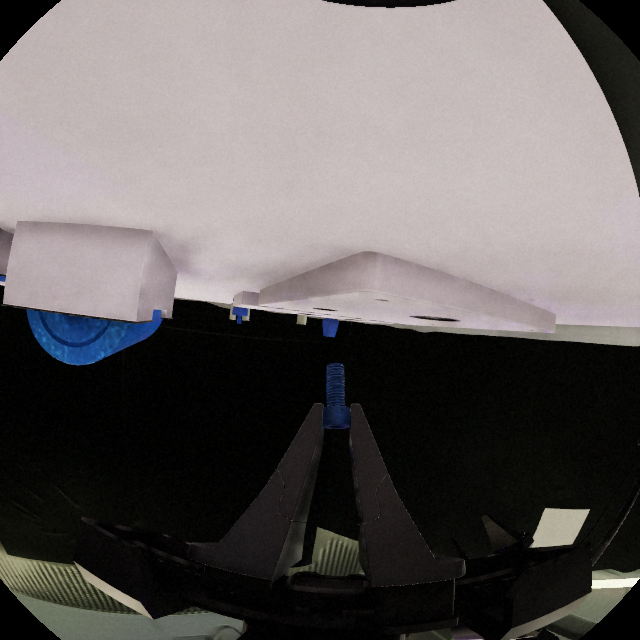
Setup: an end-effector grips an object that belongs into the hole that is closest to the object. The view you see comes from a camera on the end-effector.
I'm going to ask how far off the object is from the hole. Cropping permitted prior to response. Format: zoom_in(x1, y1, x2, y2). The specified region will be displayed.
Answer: zoom_in(250, 270, 430, 450)
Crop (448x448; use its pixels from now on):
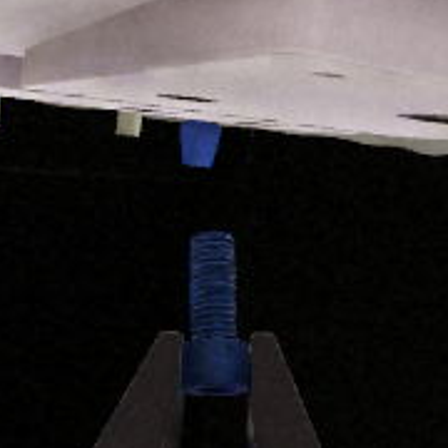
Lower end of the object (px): (212, 239)
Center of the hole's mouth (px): (188, 98)
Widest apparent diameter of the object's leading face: 44 px
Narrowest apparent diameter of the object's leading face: 16 px
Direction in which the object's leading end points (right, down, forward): [0.00, -0.86, 0.51]
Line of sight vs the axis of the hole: 87°
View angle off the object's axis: 69°
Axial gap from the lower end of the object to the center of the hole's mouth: 25 mm
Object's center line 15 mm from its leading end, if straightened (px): (203, 317)
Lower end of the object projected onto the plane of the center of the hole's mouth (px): (227, 102)
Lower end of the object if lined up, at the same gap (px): (173, 234)
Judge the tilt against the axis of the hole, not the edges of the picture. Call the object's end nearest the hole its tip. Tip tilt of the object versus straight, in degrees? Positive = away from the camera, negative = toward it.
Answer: +29°
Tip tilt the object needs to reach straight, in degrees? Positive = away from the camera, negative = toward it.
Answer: -29°
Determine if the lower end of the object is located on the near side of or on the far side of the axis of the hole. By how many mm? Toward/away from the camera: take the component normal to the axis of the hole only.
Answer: Hard to tell from this view: probably between 19 mm to the near side and 10 mm to the far side. A closer look or another angle would help.
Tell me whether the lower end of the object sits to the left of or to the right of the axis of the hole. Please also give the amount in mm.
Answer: Right, 7 mm
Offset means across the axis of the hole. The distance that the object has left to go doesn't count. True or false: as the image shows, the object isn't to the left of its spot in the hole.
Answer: True
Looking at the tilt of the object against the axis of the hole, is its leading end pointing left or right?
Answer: Left
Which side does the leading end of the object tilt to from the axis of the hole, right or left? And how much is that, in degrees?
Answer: Left, 6°
